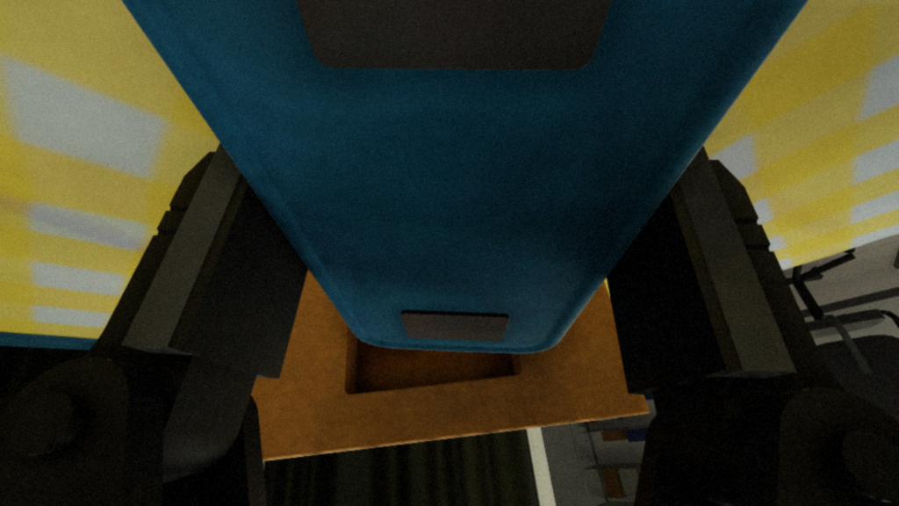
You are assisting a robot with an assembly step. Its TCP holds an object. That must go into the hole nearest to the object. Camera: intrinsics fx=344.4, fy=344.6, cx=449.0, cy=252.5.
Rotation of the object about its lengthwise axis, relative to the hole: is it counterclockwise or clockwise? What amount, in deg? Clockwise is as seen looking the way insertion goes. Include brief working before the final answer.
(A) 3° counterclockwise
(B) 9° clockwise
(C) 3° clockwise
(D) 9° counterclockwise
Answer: Across its leading end, its midline runs from (386, 314) to (527, 319)
Matched to the hole, that would run from (385, 324) to (526, 309)
So it's rolled about 9° clockwise
=> B

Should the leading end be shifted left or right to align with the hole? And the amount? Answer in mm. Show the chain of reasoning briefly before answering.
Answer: Leading end at (456, 316), hole at (431, 346)
Gap along the axis ≈ 13.6 mm
Pushed straight in, it lands at (456, 329)
Its miss has a component of 24.5 px right
Scale that way ≈ 2.97 px/mm
Offset = 24.5 / 2.97 = 8.2 mm
=> Left, 8.2 mm

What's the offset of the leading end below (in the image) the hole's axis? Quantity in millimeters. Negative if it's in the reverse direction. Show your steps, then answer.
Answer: Leading end at (456, 316), hole at (431, 346)
Gap along the axis ≈ 13.6 mm
Pushed straight in, it lands at (456, 329)
Its miss has a component of 17.2 px up in the image
Scale that way ≈ 2.96 px/mm
Offset = 17.2 / 2.96 = 5.8 mm
=> -5.8

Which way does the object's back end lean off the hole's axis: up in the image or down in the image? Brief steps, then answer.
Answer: Leading end at (456, 316)
50 mm back along its center line: (456, 208)
If it were straight, that would be at (457, 229)
The difference has a component of 21.2 px up in the image
At about 4.58 px/mm, that's 21.2 / 4.58 = 4.6 mm
Its back end leans asin(4.6 / 50) = 5° that way, so its leading end points down in the image
=> Up
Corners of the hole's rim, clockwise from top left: (347, 320), (508, 303), (523, 374), (344, 395)
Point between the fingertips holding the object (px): (456, 171)
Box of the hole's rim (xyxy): [344, 303, 523, 395]
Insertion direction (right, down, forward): [0.01, 0.48, 0.88]
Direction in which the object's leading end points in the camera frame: [0.02, 0.55, 0.83]
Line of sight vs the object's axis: 23°
